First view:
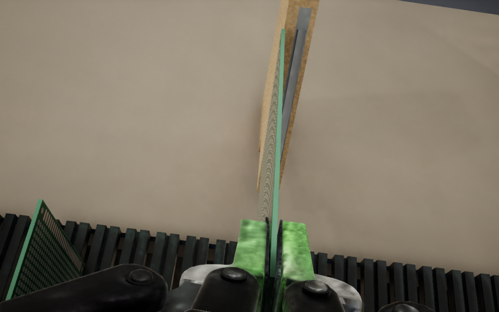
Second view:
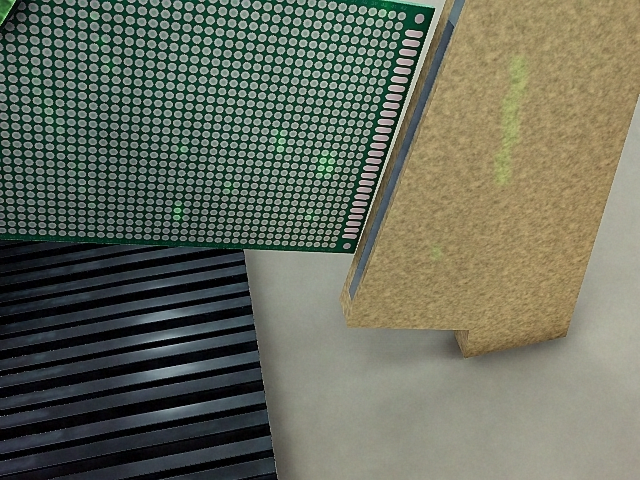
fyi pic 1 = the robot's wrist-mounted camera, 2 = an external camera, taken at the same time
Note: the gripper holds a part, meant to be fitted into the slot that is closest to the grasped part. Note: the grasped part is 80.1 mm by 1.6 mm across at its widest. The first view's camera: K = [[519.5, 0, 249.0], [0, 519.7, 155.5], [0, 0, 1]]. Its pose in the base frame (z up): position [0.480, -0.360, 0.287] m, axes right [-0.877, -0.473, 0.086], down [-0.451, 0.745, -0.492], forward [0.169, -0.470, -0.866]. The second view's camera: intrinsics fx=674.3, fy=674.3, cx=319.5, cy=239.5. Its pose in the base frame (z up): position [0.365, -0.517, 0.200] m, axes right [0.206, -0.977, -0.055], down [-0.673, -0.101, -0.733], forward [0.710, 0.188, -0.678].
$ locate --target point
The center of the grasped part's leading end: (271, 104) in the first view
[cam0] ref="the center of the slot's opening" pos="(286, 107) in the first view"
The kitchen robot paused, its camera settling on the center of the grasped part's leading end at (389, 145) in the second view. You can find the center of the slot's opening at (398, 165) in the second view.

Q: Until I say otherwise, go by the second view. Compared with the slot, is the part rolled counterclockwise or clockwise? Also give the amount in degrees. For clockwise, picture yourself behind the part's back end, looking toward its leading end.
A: Counterclockwise, 1 deg

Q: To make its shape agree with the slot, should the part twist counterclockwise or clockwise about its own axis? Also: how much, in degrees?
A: Clockwise, 1 deg

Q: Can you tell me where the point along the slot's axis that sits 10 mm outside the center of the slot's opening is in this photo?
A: (364, 162)

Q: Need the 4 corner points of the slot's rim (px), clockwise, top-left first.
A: (448, 19), (454, 26), (360, 278), (357, 269)

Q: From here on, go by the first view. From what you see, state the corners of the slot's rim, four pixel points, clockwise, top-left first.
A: (296, 29), (306, 30), (278, 169), (270, 168)

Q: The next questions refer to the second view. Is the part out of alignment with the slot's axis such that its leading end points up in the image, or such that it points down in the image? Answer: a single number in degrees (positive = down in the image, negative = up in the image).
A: -1

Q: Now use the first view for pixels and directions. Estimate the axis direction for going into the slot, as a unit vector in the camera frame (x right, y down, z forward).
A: [0.07, -0.68, 0.73]

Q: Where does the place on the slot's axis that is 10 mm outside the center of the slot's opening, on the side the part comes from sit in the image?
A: (286, 120)

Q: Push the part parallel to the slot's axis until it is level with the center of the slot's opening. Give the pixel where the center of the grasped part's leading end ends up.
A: (272, 102)

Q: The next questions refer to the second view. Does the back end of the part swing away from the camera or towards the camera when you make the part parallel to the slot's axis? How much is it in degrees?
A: 0 deg

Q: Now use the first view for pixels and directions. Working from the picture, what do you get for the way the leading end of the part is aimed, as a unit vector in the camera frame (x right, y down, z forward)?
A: [0.07, -0.69, 0.72]

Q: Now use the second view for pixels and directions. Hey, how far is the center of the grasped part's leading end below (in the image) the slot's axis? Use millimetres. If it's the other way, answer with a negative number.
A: -5

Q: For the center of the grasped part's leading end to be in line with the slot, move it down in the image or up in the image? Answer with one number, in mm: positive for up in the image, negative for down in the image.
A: -5

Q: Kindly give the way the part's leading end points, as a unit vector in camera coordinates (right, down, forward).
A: [0.96, 0.04, 0.29]

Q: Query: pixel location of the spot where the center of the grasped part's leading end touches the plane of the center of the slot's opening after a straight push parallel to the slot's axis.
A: (393, 145)

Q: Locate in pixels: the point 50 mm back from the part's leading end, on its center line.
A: (211, 129)

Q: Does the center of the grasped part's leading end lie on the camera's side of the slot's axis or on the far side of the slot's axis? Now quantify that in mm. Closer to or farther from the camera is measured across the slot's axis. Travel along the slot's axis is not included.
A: Far side, 5 mm

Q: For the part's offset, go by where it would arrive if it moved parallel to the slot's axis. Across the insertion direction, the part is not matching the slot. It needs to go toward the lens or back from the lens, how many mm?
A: Toward the lens, 5 mm.

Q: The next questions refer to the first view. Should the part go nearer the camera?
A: No

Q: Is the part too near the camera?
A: Yes
